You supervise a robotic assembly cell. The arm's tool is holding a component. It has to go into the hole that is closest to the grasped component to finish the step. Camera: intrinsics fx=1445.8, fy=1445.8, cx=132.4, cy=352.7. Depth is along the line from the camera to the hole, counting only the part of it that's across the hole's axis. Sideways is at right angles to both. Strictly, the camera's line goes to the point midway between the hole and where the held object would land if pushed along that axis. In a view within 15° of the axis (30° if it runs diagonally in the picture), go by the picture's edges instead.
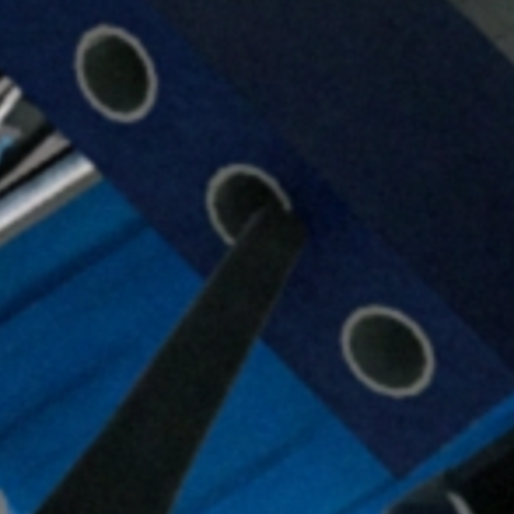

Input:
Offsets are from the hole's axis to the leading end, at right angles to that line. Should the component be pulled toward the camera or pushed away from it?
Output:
pushed
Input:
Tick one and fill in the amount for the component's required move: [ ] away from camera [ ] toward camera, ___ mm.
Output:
Away from camera, 5 mm
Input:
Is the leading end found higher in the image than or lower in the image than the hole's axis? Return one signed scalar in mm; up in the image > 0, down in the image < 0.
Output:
-4
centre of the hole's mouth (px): [249, 211]
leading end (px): [279, 229]
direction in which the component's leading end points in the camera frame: [0.43, -0.66, 0.61]
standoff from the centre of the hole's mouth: 4 mm
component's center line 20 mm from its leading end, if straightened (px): [194, 297]
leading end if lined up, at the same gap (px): [235, 222]
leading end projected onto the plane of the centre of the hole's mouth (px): [293, 217]
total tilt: 14.5°
